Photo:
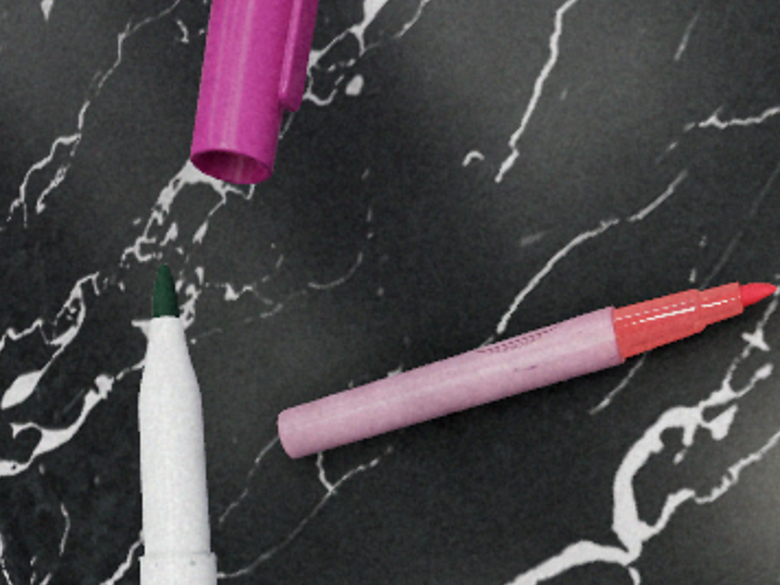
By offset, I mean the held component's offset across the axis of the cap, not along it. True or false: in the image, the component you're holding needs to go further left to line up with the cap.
False
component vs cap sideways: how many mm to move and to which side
7 mm, right
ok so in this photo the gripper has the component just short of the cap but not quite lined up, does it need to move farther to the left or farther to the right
farther to the right
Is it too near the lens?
Yes
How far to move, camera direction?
5 mm away from the camera.
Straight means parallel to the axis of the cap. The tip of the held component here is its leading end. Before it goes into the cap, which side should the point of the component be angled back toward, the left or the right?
It should be angled back toward the right.
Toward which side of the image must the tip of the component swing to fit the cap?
Right
